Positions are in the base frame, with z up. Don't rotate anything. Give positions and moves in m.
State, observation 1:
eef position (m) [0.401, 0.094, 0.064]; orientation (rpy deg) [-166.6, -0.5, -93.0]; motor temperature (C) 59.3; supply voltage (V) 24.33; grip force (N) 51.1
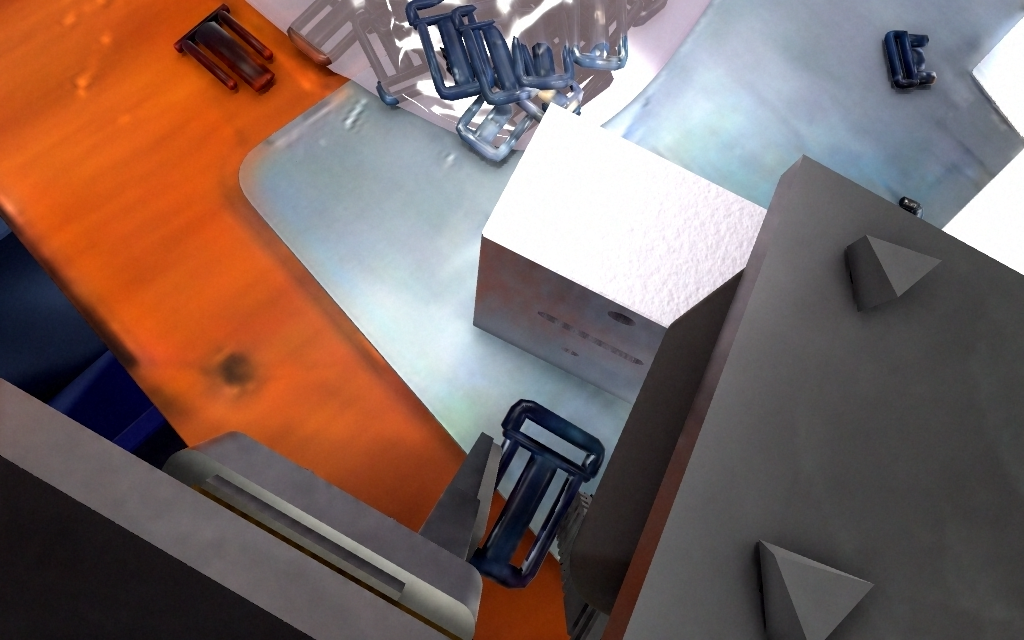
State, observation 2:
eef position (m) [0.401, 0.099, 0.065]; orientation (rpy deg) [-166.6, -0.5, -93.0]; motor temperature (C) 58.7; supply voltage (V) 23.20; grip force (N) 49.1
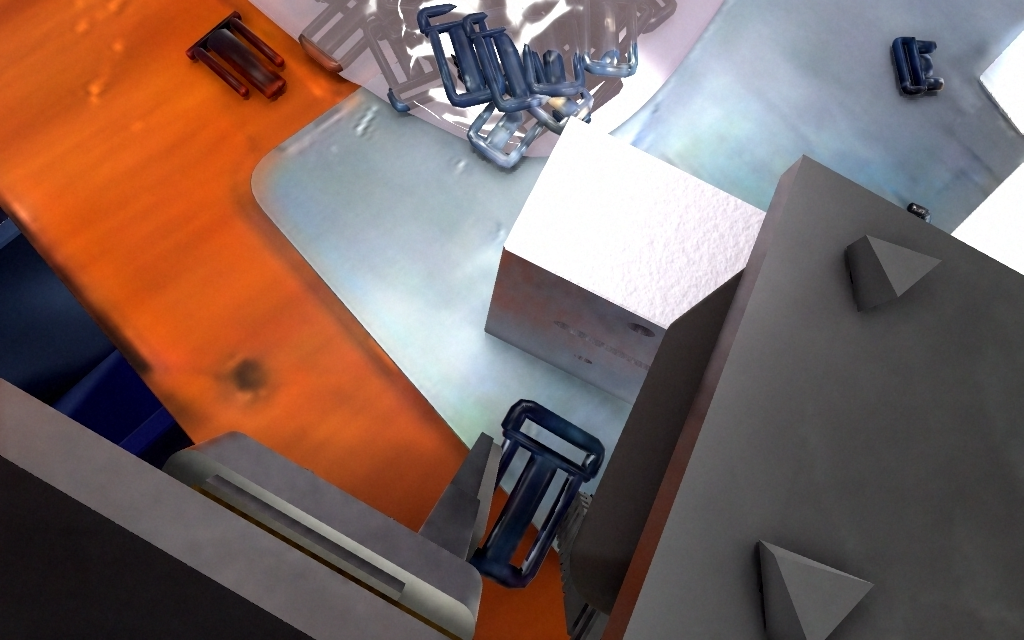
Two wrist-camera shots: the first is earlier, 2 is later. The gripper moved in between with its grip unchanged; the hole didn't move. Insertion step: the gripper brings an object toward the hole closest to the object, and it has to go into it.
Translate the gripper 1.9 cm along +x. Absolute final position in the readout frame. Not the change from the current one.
[0.420, 0.099, 0.065]
